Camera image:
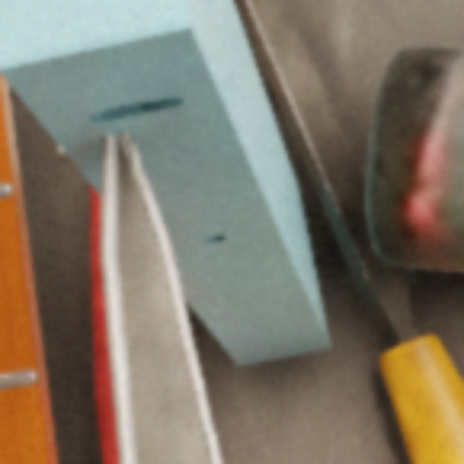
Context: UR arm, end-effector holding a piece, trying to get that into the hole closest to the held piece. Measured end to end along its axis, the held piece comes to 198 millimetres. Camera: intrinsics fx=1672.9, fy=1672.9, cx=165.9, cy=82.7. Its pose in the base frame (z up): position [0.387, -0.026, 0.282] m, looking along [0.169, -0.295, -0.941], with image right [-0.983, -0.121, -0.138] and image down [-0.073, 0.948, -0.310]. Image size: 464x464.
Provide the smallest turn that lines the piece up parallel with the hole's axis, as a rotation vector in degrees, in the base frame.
[-6, -2, 0]
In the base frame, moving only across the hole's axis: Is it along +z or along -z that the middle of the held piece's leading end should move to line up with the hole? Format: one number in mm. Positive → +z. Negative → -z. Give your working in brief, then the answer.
Move right ≈ 2.1 mm, along [-0.95, -0.29, -0.11]
Move to the far side ≈ -5.1 mm, along [0.11, 0.03, -0.99]
z: 2.1 × -0.11 + -5.1 × -0.99 = 4.8 mm
Answer: 4.8
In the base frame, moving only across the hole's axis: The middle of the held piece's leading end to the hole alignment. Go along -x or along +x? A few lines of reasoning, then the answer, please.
Move right ≈ 2.1 mm, along [-0.95, -0.29, -0.11]
Move to the far side ≈ -5.1 mm, along [0.11, 0.03, -0.99]
x: 2.1 × -0.95 + -5.1 × 0.11 = -2.6 mm
Answer: -x
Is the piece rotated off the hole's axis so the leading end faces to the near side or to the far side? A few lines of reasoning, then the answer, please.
Leading end at (116,135)
20 mm back along its center line: (150,347)
If it were straight, that would be at (152,353)
The difference has a component of 4.6 px to the near side
At about 2.14 px/mm, that's 4.6 / 2.14 = 2.1 mm
Its rear end leans asin(2.1 / 20) = 6° that way, so its leading end points to the far side
Answer: Far side
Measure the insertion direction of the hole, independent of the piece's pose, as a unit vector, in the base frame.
[0.29, -0.96, 0.00]
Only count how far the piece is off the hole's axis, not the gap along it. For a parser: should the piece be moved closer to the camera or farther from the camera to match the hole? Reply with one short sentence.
It should be moved closer to the camera.
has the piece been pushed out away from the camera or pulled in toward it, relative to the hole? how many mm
pushed out away from the camera, 5.1 mm
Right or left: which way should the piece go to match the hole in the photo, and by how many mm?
Right, 2.1 mm
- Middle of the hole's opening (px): (135,109)
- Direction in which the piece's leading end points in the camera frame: [-0.16, -0.89, 0.43]
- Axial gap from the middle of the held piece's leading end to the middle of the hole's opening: 0.5 mm
